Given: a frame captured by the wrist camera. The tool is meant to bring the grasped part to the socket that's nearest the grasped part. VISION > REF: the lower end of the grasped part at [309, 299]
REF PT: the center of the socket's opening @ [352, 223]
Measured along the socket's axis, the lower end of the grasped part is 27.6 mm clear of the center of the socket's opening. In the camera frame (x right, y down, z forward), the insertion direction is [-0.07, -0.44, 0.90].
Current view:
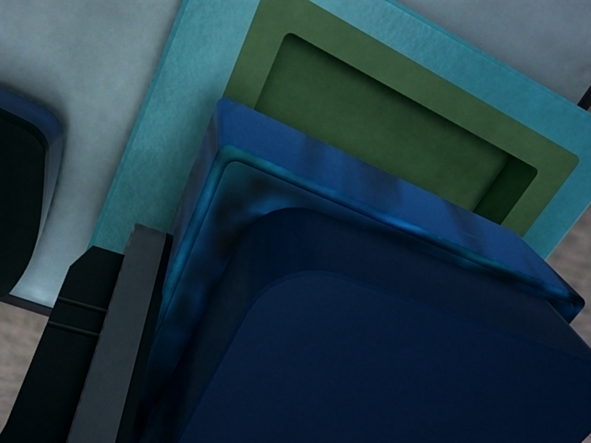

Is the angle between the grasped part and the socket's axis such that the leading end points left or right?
left
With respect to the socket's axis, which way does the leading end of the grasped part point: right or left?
left
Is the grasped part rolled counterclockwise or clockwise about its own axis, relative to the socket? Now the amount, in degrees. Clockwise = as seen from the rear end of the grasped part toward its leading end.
counterclockwise, 1°
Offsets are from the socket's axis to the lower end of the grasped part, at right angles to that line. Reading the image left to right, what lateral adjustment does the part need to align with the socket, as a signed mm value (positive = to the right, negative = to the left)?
+14.0 mm
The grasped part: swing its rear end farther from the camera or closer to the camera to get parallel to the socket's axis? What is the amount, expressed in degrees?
closer, 3°
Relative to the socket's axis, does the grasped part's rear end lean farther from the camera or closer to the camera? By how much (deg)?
farther, 3°
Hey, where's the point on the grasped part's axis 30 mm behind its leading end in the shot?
[339, 411]
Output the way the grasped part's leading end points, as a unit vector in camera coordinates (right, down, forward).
[-0.14, -0.47, 0.87]
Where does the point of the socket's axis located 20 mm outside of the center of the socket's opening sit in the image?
[367, 263]
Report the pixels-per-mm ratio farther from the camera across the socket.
3.5
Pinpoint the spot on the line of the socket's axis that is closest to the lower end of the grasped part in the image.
[374, 282]
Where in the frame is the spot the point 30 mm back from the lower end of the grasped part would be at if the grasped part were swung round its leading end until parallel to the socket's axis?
[327, 407]
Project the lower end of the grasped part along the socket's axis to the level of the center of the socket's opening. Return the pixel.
[299, 238]
